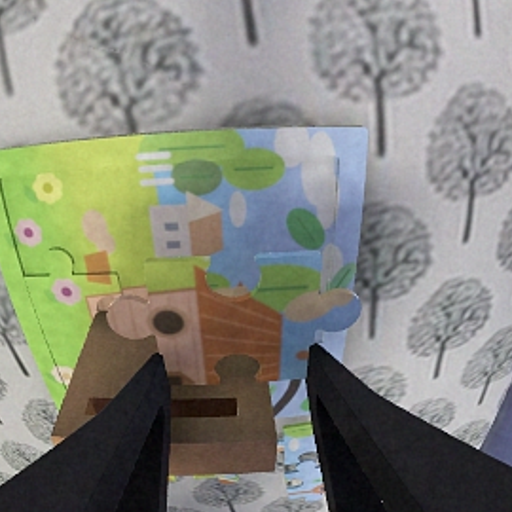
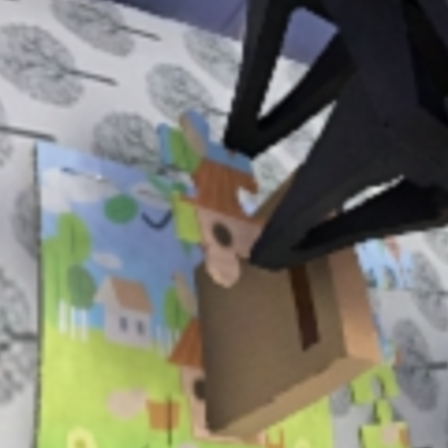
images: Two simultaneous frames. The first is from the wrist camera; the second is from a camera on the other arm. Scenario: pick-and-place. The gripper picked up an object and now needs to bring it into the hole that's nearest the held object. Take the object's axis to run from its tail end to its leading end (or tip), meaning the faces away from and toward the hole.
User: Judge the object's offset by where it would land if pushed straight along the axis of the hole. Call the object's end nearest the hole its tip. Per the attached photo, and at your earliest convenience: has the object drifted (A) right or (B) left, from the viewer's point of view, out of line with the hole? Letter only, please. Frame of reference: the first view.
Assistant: A
